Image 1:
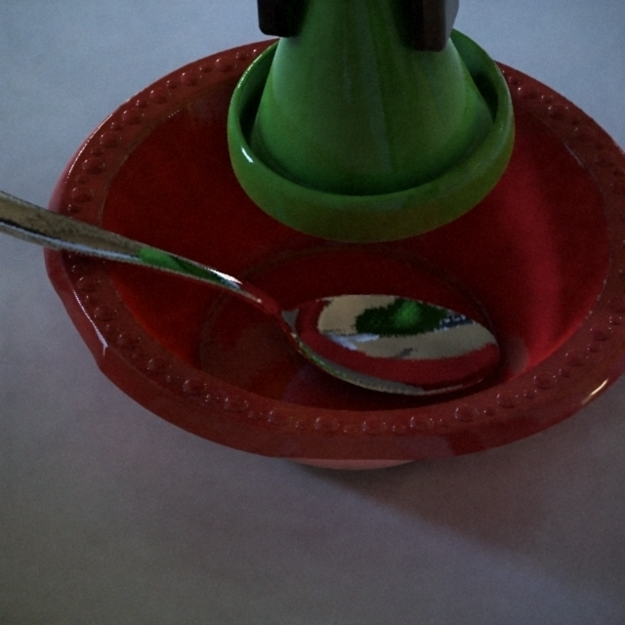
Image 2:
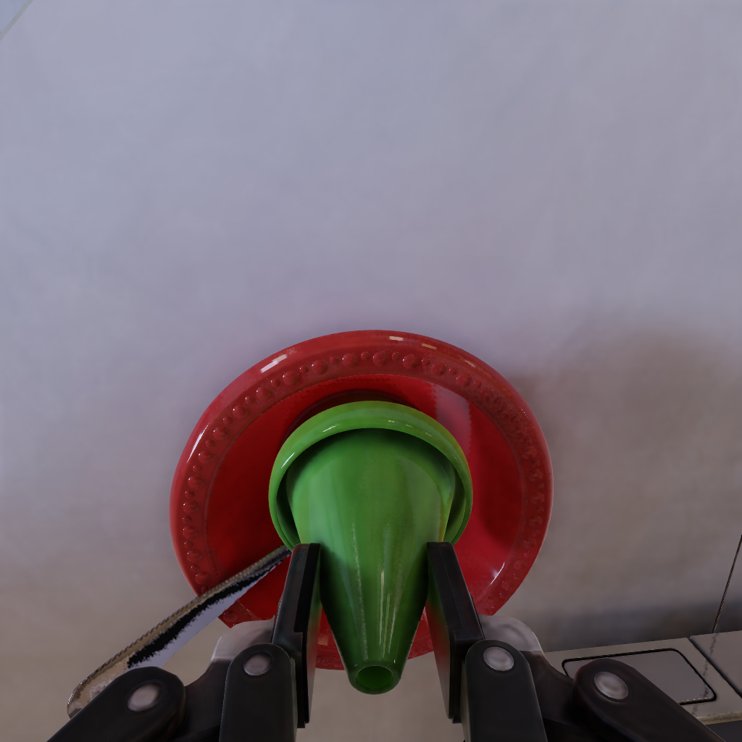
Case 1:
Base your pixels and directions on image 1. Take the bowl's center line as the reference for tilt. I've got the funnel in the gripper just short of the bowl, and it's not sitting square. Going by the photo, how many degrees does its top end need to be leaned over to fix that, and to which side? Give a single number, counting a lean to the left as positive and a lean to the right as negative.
-7°

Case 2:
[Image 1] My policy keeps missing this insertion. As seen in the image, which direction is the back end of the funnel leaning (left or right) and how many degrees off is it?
Left, 7 degrees

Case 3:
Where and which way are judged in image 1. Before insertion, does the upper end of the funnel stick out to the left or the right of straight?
left

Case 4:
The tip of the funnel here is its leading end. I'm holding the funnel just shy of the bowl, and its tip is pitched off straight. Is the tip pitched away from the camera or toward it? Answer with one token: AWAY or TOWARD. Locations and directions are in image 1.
AWAY

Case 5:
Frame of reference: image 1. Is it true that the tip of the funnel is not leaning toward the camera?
Yes

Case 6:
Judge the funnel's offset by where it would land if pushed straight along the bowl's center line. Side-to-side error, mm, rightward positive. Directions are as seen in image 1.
2.7 mm

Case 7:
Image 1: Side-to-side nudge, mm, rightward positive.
-2.7 mm

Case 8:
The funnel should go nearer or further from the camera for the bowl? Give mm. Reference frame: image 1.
Nearer, 22.0 mm.

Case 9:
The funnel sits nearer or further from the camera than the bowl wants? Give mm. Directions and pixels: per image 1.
Further, 22.0 mm.
